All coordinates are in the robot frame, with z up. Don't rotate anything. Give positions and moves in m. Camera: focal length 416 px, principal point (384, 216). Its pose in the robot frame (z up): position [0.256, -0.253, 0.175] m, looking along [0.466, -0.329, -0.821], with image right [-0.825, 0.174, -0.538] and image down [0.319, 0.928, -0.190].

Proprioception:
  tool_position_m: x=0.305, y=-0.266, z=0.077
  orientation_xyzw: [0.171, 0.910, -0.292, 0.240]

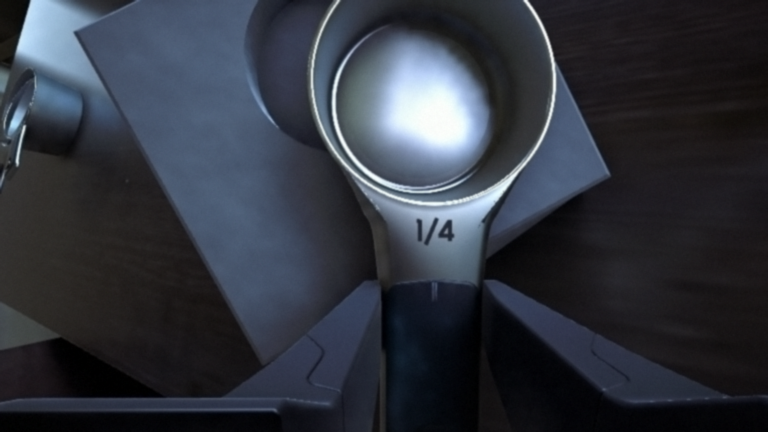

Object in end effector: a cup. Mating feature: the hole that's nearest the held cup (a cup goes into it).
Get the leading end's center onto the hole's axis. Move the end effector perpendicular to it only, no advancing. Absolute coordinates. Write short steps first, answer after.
Now at x=0.305, y=-0.266, z=0.077
Move by x=0.013, y=-0.017, z=0.017
x: 0.305 + 0.013 = 0.318
y: -0.266 - 0.017 = -0.283
z: 0.077 + 0.017 = 0.094
Answer: x=0.318, y=-0.283, z=0.094
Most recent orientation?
[0.171, 0.910, -0.292, 0.240]
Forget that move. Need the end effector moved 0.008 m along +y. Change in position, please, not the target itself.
x=0.000, y=0.008, z=0.000
